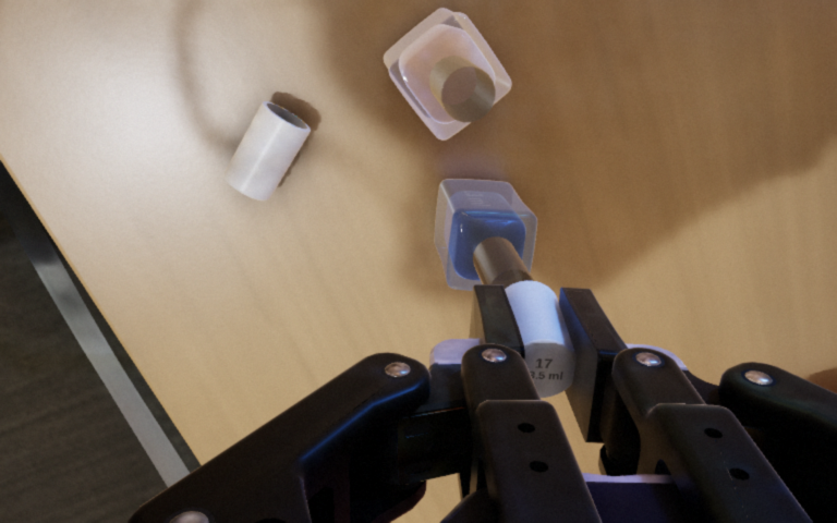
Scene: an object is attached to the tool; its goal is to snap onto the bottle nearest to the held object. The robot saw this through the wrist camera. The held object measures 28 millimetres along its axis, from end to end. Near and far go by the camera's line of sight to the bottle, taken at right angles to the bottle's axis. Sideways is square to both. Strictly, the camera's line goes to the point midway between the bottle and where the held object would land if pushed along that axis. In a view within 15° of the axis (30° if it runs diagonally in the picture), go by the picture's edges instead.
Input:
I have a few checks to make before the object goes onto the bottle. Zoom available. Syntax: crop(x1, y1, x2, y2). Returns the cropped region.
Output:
crop(430, 260, 580, 410)
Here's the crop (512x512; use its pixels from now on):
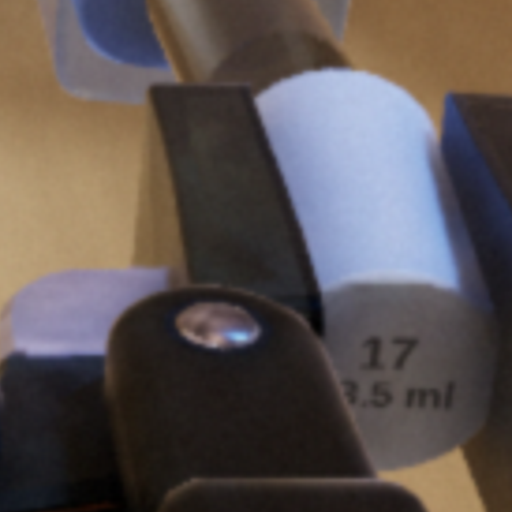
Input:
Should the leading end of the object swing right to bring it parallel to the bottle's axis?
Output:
No
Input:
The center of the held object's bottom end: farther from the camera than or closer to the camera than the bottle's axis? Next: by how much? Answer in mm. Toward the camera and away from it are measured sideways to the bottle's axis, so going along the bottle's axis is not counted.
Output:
Farther, 3.9 mm
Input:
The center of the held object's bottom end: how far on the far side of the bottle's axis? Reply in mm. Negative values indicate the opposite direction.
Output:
3.9
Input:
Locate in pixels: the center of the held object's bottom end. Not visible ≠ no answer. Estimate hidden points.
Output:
[328, 165]
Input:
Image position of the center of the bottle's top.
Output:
[281, 107]
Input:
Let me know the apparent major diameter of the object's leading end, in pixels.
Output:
224 px
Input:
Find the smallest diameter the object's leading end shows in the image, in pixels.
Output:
188 px
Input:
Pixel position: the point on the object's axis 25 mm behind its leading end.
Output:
[379, 356]
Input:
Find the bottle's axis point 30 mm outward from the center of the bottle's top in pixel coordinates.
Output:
[382, 299]
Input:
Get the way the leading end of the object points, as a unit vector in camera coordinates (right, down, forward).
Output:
[0.00, -0.45, 0.89]
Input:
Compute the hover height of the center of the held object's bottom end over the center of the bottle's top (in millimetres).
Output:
4.6 mm
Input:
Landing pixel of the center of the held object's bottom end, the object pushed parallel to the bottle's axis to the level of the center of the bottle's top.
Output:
[313, 139]
